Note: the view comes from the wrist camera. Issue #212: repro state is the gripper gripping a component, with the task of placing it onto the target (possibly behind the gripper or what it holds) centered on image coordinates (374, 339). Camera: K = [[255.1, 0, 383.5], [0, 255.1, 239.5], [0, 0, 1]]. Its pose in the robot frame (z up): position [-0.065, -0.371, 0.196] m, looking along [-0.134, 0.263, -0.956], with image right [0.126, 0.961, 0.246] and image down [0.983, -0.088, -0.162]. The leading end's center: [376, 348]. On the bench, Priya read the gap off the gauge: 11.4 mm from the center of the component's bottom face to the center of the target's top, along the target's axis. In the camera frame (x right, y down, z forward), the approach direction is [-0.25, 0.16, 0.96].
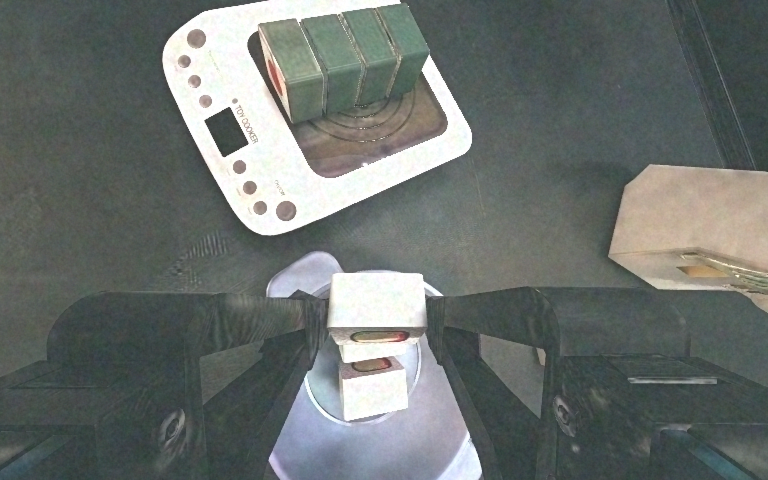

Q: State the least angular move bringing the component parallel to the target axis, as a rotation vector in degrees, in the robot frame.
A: [-8, 23, 0]

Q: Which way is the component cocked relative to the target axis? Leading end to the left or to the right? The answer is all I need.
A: right

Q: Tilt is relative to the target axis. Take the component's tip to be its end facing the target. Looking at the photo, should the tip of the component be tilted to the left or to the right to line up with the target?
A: To the left.

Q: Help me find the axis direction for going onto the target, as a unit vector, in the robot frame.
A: [0.00, 0.00, -1.00]

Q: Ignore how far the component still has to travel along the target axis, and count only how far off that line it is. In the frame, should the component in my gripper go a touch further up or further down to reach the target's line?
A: up

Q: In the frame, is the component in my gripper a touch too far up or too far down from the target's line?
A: down

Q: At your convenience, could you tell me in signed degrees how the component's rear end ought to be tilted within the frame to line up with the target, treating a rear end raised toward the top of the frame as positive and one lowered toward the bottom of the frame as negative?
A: -21.9°

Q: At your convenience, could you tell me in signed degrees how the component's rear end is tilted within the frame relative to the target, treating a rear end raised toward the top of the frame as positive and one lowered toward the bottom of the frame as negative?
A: +21.9°

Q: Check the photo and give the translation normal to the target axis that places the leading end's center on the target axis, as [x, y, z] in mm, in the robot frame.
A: [-2.1, 1.6, 0.0]

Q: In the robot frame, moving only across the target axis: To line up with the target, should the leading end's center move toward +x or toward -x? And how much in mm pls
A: 2.1 mm -x
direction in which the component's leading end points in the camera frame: [-0.04, 0.52, 0.85]
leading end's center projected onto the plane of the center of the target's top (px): [372, 343]
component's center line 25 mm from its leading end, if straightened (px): [388, 362]
